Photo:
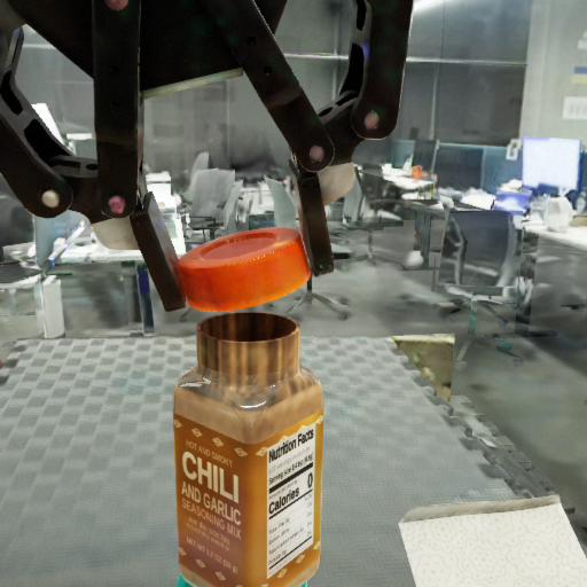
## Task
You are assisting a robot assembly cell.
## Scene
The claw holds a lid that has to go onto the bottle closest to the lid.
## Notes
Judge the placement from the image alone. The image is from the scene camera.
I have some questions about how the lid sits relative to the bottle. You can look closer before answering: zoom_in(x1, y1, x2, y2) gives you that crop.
zoom_in(140, 200, 340, 400)
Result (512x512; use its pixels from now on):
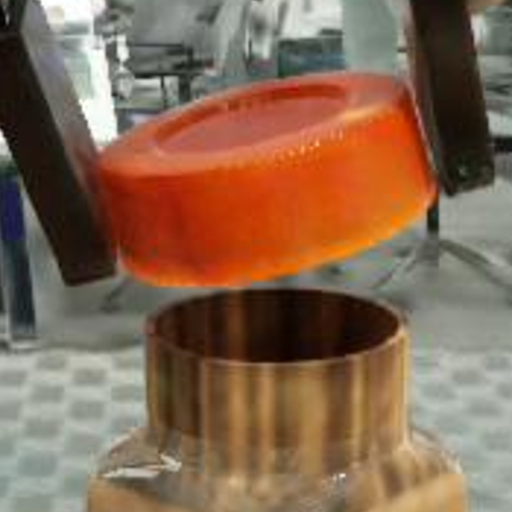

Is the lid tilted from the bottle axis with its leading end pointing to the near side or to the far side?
Far side

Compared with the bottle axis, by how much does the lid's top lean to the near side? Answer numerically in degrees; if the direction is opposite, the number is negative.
3

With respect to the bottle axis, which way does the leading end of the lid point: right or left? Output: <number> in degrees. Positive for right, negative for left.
13
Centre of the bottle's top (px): [278, 322]
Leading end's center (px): [279, 222]
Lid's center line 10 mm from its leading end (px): [261, 154]
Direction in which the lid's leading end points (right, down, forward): [0.21, 0.92, 0.32]
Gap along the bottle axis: 14 mm
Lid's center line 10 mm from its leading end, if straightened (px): [278, 151]
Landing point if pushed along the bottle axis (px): [279, 321]
